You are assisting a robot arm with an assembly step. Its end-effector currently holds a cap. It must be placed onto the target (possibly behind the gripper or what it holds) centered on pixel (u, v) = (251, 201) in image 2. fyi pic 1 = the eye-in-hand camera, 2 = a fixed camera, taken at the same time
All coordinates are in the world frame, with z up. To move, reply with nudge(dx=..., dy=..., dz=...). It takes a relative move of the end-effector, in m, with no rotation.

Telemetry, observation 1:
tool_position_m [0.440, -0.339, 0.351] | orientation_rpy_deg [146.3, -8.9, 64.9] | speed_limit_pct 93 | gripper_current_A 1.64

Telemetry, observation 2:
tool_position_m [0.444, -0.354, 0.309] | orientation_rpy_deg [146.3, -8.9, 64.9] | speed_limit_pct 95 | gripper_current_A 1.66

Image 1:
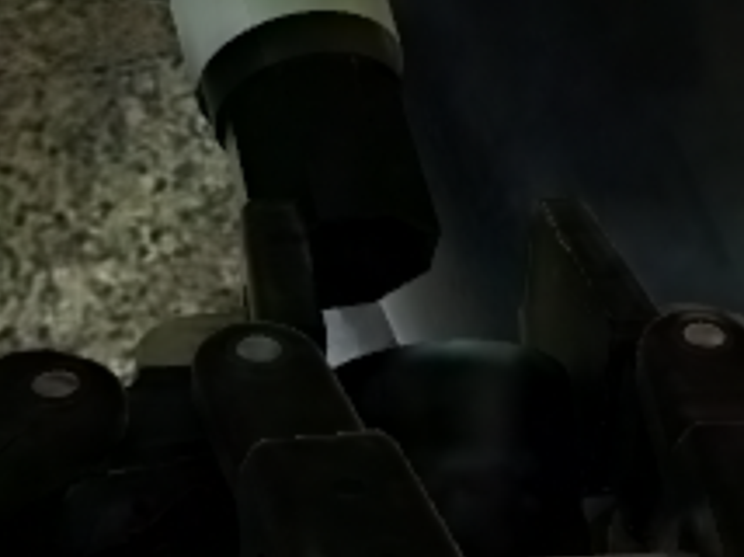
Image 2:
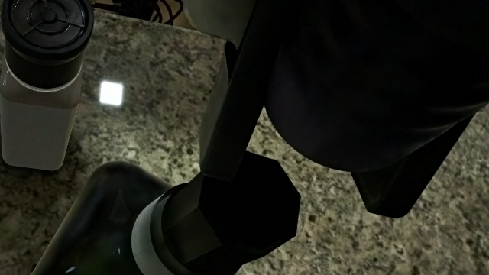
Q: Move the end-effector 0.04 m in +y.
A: nudge(dx=0.000, dy=0.040, dz=0.000)

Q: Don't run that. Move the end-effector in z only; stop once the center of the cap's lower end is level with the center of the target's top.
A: nudge(dx=0.000, dy=0.000, dz=-0.027)

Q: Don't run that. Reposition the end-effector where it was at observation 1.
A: nudge(dx=-0.004, dy=0.015, dz=0.042)
